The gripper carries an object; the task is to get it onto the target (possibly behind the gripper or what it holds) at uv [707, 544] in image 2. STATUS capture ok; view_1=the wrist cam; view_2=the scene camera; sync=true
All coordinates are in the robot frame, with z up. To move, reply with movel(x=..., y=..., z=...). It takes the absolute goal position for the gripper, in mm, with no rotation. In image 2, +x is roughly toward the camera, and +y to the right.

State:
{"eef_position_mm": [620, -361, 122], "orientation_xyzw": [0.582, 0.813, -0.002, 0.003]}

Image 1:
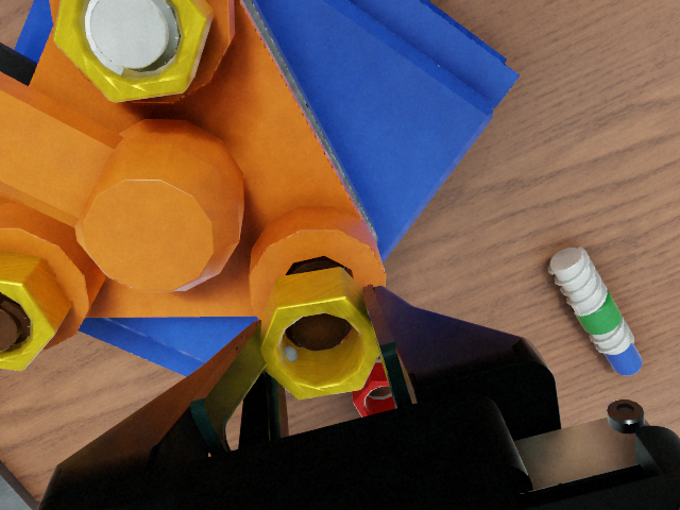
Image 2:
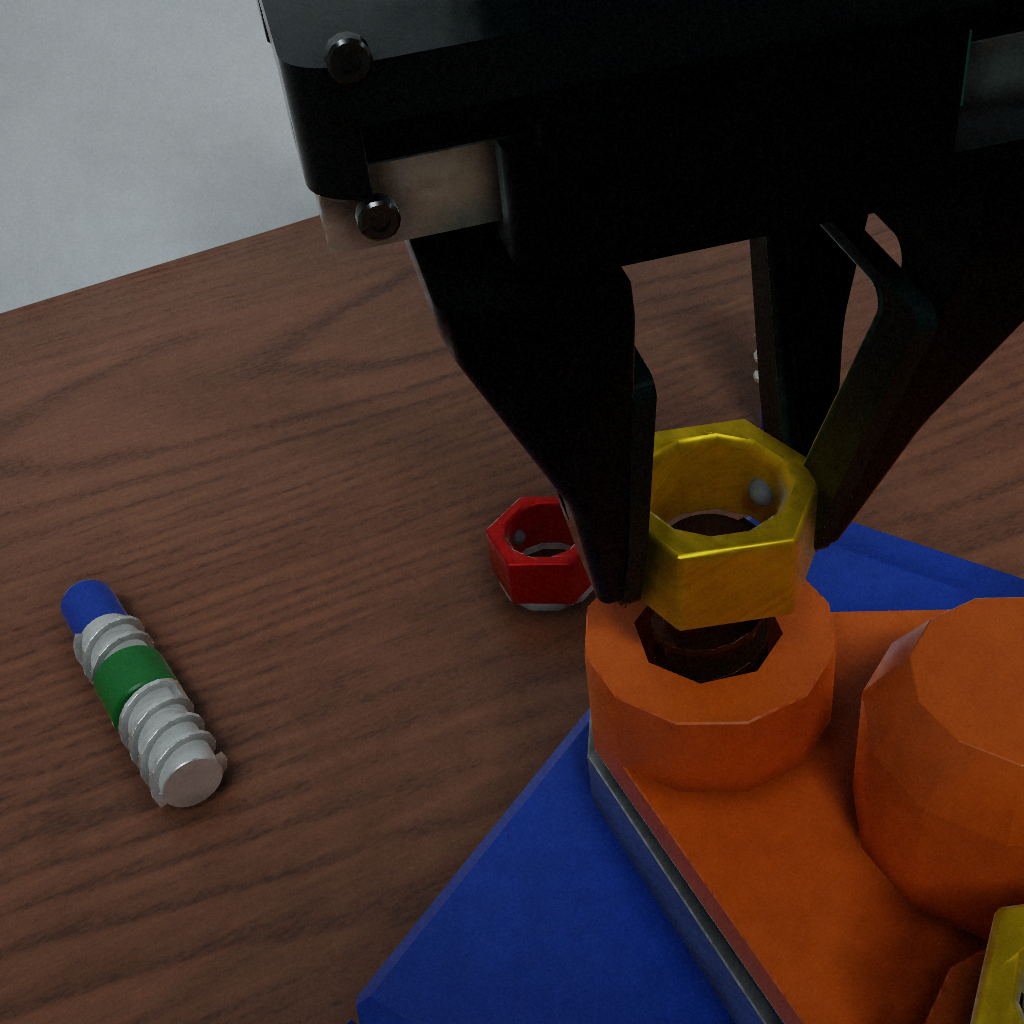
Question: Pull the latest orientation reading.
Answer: [0.582, 0.813, -0.002, 0.003]
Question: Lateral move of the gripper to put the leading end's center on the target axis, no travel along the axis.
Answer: movel(x=615, y=-362, z=122)
